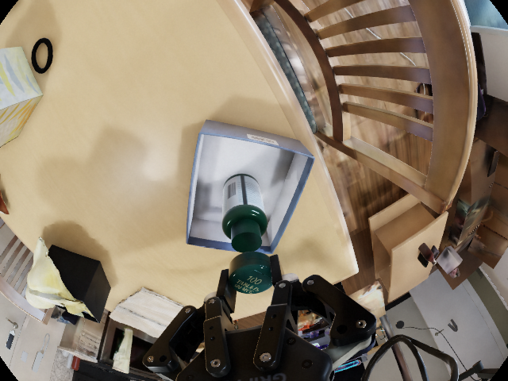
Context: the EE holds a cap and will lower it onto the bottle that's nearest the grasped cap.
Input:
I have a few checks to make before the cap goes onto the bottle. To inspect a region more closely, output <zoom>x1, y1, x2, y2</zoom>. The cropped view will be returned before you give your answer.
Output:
<zoom>200, 220, 300, 320</zoom>
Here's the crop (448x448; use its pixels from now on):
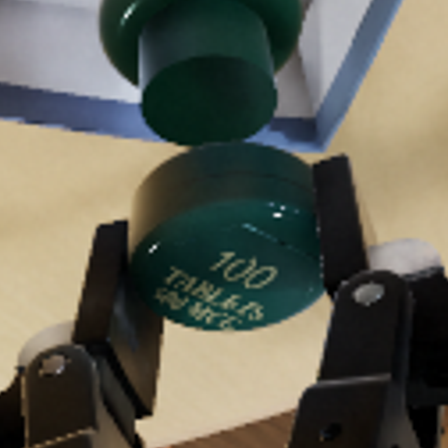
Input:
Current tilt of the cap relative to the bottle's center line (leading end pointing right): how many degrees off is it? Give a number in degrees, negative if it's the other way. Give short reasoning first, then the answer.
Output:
Leading end at (228, 209)
10 mm back along its center line: (232, 246)
If it were straight, that would be at (233, 249)
The difference has a component of 0.5 px left
At about 5.2 px/mm, that's 0.5 / 5.2 = 0.1 mm
Its back end leans asin(0.1 / 10) = 1° that way, so its leading end points right
Answer: 1
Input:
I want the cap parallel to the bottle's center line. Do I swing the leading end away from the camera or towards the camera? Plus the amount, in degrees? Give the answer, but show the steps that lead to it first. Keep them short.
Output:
Leading end at (228, 209)
10 mm back along its center line: (232, 246)
If it were straight, that would be at (233, 249)
The difference has a component of 2.7 px towards the camera
At about 2.84 px/mm, that's 2.7 / 2.84 = 1.0 mm
Its back end leans asin(1.0 / 10) = 6° that way, so its leading end points away from the camera
Answer: Towards, 6°
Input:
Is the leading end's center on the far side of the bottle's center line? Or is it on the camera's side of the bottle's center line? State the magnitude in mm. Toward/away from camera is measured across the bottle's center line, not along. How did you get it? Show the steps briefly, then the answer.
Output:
Leading end at (228, 209), bottle at (209, 104)
Gap along the axis ≈ 30.3 mm
Pushed straight on, it lands at (216, 101)
Its miss has a component of 2.7 px towards the camera
Scale that way ≈ 3.03 px/mm
Offset = 2.7 / 3.03 = 0.9 mm
Answer: Camera's side, 0.9 mm
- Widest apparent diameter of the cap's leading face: 197 px
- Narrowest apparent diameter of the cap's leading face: 129 px
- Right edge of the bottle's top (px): (278, 96)
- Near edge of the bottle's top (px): (203, 55)
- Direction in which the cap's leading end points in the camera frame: [-0.09, -0.46, 0.89]
